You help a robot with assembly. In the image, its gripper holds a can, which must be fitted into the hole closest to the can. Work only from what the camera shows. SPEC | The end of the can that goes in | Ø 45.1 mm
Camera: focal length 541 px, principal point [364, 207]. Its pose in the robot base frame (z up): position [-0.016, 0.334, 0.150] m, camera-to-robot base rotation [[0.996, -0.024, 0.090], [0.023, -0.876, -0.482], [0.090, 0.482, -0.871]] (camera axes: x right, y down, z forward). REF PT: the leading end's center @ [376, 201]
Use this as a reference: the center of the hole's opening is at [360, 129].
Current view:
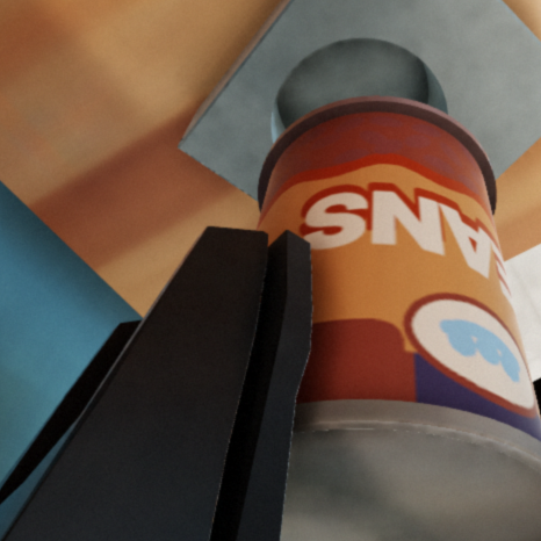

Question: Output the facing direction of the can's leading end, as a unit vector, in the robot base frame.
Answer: [0.11, 0.18, -0.98]
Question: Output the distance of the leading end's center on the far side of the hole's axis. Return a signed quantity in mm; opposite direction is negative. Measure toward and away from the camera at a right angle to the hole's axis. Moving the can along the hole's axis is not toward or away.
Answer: -0.4
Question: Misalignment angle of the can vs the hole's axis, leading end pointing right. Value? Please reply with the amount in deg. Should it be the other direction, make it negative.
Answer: 9
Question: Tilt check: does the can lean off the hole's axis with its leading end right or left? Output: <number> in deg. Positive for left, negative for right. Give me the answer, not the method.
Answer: -9
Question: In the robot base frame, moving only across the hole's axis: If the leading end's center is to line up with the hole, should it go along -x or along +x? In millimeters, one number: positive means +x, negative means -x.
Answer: 0.4
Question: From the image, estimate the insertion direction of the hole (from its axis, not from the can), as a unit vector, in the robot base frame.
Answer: [0.00, 0.00, -1.00]
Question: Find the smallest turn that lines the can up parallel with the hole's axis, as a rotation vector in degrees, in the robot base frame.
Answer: [-11, 6, 0]
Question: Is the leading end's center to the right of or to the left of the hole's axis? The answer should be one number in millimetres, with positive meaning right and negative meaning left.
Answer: -0.3
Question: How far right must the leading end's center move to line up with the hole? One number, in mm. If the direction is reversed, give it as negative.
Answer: 0.3
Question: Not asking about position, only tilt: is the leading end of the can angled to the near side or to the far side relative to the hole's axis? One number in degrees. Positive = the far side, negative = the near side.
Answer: -9
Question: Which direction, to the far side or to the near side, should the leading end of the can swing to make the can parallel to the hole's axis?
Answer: Far side
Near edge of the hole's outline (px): [340, 40]
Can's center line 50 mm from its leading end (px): [372, 457]
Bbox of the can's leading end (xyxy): [259, 96, 495, 281]
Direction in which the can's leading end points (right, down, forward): [0.03, -0.63, 0.77]
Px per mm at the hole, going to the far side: 3.6
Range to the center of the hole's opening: 14.1 cm
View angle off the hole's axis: 21 deg
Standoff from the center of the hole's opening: 40.2 mm
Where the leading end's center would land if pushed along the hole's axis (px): [359, 127]
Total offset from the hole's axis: 0.5 mm
